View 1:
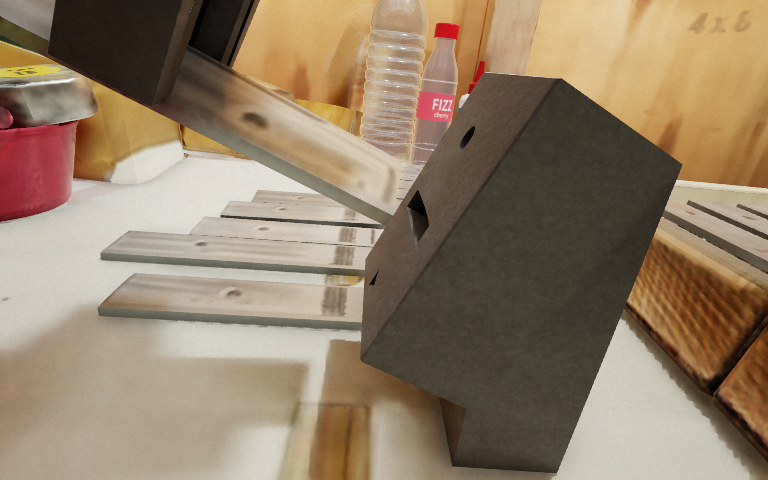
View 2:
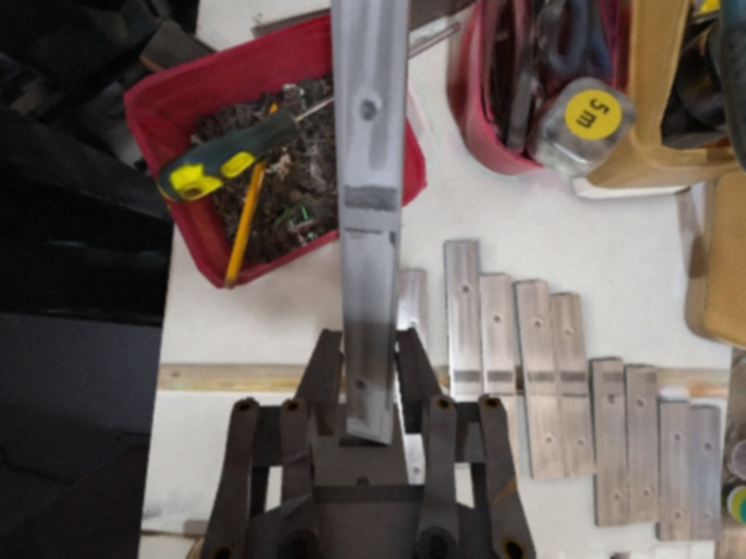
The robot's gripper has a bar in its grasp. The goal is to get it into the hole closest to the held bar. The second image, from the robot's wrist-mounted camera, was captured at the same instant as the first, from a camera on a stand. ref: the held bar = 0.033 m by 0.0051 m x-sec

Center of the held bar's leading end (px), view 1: [395, 190]
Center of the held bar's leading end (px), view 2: [369, 435]
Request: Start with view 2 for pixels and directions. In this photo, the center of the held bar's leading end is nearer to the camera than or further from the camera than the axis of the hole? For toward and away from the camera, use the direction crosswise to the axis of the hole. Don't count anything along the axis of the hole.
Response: Nearer
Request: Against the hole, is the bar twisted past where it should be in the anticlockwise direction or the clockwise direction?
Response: clockwise
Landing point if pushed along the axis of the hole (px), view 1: [419, 204]
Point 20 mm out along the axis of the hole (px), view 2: [363, 423]
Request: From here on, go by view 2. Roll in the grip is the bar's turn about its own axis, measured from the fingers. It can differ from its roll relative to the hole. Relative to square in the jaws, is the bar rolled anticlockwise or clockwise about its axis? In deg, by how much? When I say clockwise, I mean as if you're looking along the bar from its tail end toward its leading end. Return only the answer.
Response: Clockwise, 17°
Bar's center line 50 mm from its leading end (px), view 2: [369, 381]
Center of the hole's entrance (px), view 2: [362, 442]
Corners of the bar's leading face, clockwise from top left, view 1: [402, 160], [393, 215], [385, 226], [395, 170]
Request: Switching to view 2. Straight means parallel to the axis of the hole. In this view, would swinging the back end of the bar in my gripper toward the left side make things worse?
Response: Yes
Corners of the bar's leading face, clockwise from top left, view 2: [349, 427], [392, 438], [390, 444], [346, 432]
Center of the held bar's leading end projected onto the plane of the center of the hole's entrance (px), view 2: [368, 444]
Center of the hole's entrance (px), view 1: [417, 214]
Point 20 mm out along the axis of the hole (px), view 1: [364, 184]
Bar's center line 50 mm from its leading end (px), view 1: [253, 116]
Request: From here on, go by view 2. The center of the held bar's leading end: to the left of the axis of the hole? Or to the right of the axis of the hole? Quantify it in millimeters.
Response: Right, 4.5 mm
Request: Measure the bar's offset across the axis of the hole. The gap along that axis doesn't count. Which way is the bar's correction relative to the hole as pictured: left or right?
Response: Left
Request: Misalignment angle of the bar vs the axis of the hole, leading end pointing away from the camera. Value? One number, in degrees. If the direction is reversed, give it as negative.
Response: -1
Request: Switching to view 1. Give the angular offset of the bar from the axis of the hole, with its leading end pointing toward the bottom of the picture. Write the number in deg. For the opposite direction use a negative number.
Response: -2
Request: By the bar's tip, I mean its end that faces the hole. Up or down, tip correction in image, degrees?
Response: Down 2°
